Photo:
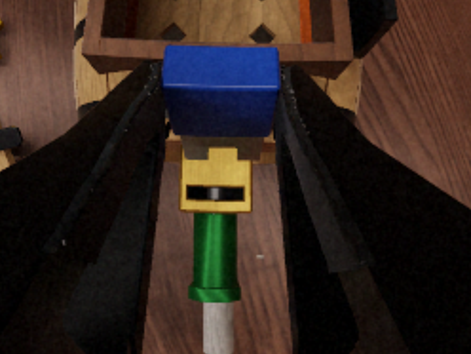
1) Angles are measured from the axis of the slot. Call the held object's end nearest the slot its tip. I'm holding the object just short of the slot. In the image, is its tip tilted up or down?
Down

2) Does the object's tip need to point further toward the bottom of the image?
No

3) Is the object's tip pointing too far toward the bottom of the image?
Yes

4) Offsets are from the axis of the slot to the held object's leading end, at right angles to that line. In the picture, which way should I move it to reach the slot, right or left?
left

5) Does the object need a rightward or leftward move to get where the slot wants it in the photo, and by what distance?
Leftward, 1.9 mm

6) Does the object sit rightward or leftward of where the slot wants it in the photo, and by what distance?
Rightward, 1.9 mm

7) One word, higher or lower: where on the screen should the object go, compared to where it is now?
lower

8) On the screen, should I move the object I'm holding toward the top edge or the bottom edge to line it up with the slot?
bottom

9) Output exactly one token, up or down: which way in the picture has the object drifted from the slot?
up
